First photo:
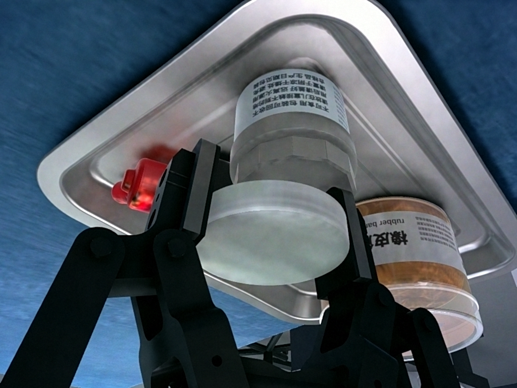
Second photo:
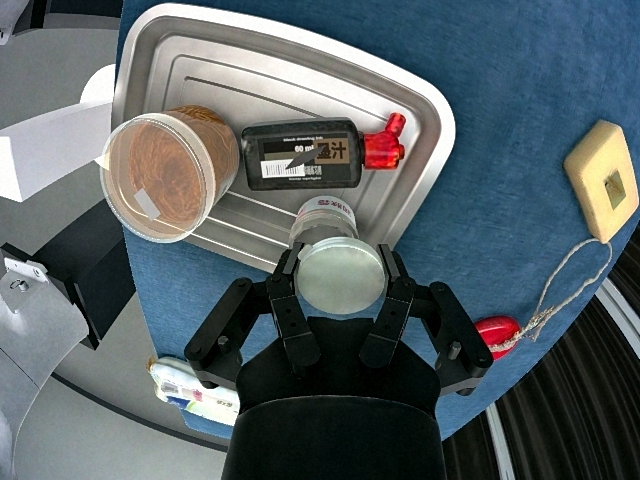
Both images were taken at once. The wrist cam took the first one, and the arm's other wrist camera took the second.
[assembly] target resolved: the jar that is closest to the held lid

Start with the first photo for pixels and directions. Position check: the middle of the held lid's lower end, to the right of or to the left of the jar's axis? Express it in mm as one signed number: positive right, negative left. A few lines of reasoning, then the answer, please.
Leading end at (268, 225), jar at (294, 195)
Gap along the axis ≈ 17.9 mm
Pushed straight on, it lands at (268, 183)
Its miss has a component of 26.1 px left
Scale that way ≈ 2.69 px/mm
Offset = 26.1 / 2.69 = 9.7 mm
=> -9.7

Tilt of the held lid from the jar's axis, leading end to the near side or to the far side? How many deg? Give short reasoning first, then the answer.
If it were straight, the held lid would be seen about 58° from end-on
It's seen about 59° from end-on
Its rear end leans 59 - 58 = 1° to the far side, so its leading end points to the near side
=> Near side, 1 deg

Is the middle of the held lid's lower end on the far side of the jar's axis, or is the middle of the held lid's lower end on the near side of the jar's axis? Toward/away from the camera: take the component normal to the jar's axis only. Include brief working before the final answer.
The first photo: leading end at (268, 225), jar at (294, 195)
The second photo: leading end at (341, 272), jar at (322, 254)
Let g be the gap along the axis, d the offset away from the first photo's camera, and s the offset to the right in the first photo
s ≈ -9.7 mm
In the first photo it looks 9.6 mm out along the axis: 0.81 g + 0.59 d + 0.02 s = 9.6
In the second photo it looks 10.5 mm out along the axis: 0.57 g - 0.65 d + 0.5 s = 10.5
Solving: g = 17.9 mm, d = -7.9 mm
=> Near side

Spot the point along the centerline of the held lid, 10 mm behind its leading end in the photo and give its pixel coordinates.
(268, 251)

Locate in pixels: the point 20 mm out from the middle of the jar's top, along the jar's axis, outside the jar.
(297, 241)

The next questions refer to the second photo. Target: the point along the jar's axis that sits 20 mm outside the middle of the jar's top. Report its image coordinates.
(320, 272)

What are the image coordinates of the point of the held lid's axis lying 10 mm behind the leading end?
(340, 283)

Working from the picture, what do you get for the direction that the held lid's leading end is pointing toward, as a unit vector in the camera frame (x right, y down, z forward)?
[0.07, -0.50, 0.86]

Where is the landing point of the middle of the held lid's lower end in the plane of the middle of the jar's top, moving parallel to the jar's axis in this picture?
(341, 256)

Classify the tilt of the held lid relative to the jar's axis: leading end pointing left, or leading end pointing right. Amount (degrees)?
0 deg
